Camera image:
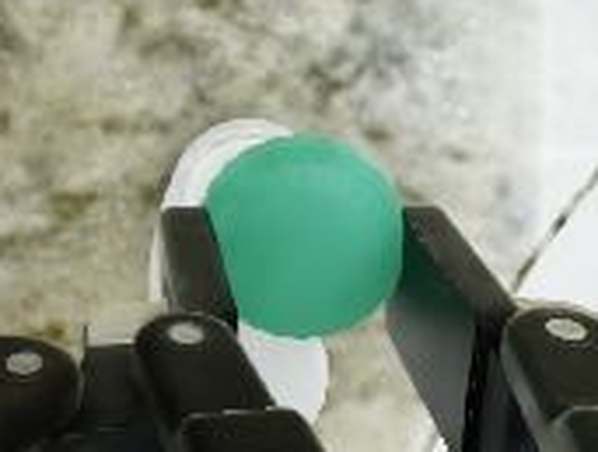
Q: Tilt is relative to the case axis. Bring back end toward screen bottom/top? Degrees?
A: Toward screen top, 12°

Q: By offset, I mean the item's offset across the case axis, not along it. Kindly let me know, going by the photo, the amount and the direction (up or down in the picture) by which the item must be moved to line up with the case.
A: Down, 1.6 mm

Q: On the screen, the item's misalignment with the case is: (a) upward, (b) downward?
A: (a) upward

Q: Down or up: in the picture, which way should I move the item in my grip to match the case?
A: down

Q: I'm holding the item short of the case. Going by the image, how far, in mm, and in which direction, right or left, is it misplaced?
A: 6.4 mm, right

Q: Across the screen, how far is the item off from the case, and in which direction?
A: 6.4 mm to the right

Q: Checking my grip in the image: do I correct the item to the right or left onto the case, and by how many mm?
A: Left, 6.4 mm
